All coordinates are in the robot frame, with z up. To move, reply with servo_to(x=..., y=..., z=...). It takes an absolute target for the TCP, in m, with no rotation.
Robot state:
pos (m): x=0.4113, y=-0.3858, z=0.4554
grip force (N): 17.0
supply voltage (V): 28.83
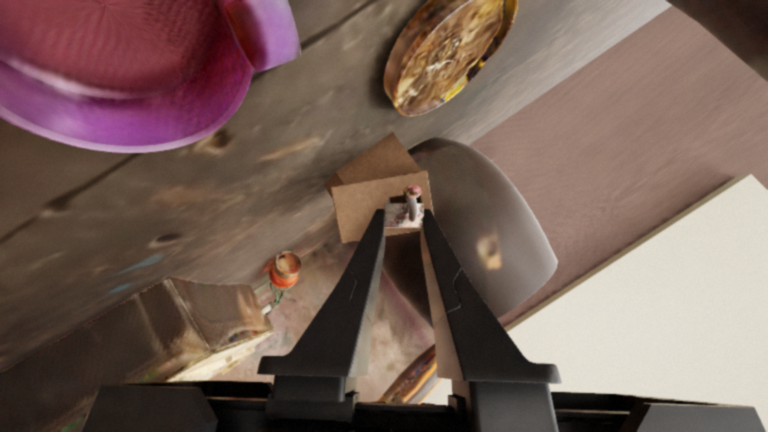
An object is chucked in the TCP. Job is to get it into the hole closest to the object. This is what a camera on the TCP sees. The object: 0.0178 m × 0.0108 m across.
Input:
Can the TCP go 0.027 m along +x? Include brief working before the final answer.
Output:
Now at x=0.4113, y=-0.3858, z=0.4554
Move by x=0.0270, y=0.0000, z=0.0000
x: 0.4113 + 0.0270 = 0.4383
y: -0.3858 + 0.0000 = -0.3858
z: 0.4554 + 0.0000 = 0.4554
=> servo_to(x=0.4383, y=-0.3858, z=0.4554)
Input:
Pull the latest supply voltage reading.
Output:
28.83 V
